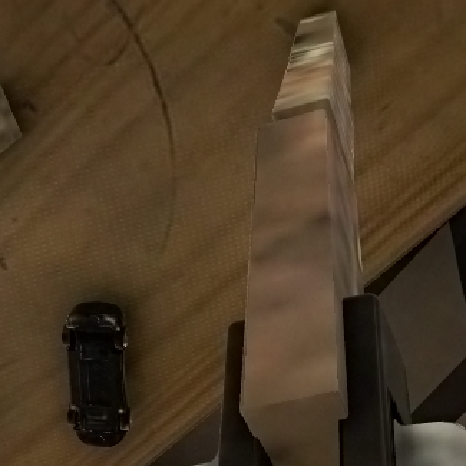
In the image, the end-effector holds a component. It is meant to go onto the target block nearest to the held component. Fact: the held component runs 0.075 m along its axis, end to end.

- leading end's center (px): (308, 163)
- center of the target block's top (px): (313, 151)
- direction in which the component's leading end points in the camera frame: [0.01, -0.63, 0.78]
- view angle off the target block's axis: 17.6°
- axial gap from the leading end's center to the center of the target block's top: 35.3 mm
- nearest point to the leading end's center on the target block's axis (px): (306, 200)
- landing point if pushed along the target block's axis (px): (314, 119)

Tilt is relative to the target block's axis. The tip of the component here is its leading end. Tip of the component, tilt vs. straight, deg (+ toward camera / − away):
16.5°

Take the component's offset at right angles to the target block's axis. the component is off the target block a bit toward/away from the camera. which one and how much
toward, 8.4 mm

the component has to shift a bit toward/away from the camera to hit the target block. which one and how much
away, 8.4 mm

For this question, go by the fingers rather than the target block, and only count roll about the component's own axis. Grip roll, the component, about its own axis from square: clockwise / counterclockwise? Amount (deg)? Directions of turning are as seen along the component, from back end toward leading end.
counterclockwise, 0.4°

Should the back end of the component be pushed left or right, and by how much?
Left, 5.7°

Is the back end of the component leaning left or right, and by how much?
Right, 5.7°

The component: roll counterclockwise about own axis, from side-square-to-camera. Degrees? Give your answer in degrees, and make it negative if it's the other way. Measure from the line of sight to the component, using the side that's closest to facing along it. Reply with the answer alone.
16.1
